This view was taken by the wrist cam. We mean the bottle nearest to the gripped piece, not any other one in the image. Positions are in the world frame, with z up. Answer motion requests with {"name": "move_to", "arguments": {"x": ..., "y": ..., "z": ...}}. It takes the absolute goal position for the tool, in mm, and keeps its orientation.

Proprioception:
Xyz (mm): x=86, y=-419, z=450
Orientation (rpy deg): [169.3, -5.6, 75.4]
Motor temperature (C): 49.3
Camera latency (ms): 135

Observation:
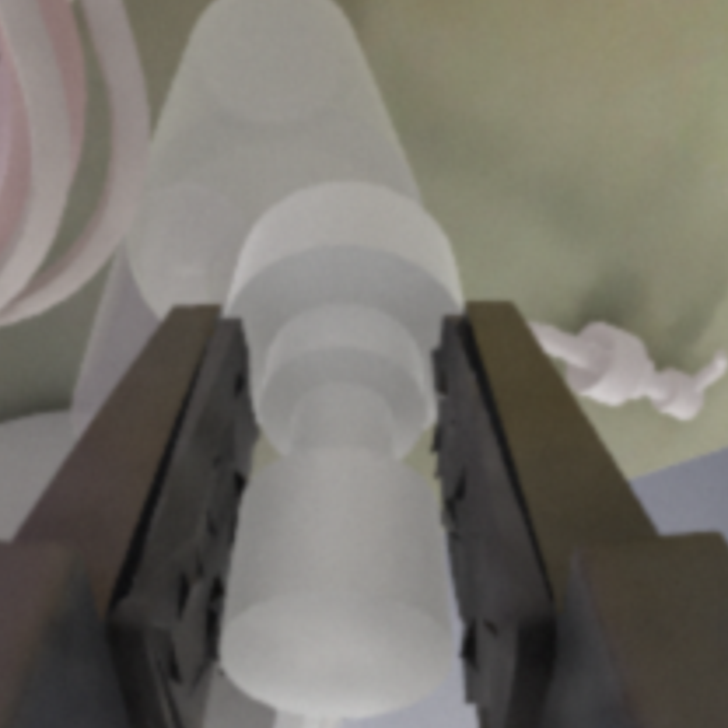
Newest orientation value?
[169.3, -5.6, 75.4]

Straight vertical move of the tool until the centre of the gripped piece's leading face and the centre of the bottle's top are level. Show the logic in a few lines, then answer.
Now at x=86, y=-419, z=450
Move by x=0, y=0, z=-16
x: 86 + 0 = 86
y: -419 + 0 = -419
z: 450 - 16 = 434
So: {"name": "move_to", "arguments": {"x": 86, "y": -419, "z": 434}}

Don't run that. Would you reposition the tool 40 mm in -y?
{"name": "move_to", "arguments": {"x": 86, "y": -459, "z": 450}}
